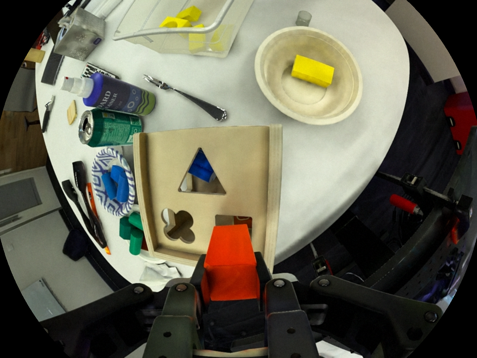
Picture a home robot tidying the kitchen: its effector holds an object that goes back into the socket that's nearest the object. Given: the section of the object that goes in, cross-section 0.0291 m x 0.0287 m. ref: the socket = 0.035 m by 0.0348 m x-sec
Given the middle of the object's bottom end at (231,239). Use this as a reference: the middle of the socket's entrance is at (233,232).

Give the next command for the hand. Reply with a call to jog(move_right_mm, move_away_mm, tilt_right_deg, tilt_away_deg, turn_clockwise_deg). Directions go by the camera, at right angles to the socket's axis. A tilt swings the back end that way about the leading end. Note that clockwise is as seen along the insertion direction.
jog(-0.8, -0.1, -10, 9, 5)
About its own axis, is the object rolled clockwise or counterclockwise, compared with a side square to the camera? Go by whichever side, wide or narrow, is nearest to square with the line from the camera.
Counterclockwise
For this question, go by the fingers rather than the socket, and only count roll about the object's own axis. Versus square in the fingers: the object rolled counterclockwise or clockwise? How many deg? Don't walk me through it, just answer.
1° counterclockwise
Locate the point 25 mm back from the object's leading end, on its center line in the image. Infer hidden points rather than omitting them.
(231,254)
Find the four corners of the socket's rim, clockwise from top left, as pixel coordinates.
(215,214), (252,216), (251,248), (216,245)
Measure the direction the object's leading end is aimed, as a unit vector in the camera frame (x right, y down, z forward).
[-0.05, -0.10, 0.99]
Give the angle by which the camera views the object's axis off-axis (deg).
27
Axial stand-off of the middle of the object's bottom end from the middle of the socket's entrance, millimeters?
12.9 mm
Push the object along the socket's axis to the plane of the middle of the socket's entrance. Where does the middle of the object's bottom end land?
(234,232)
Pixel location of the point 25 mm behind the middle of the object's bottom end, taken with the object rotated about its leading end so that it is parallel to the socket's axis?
(225,256)
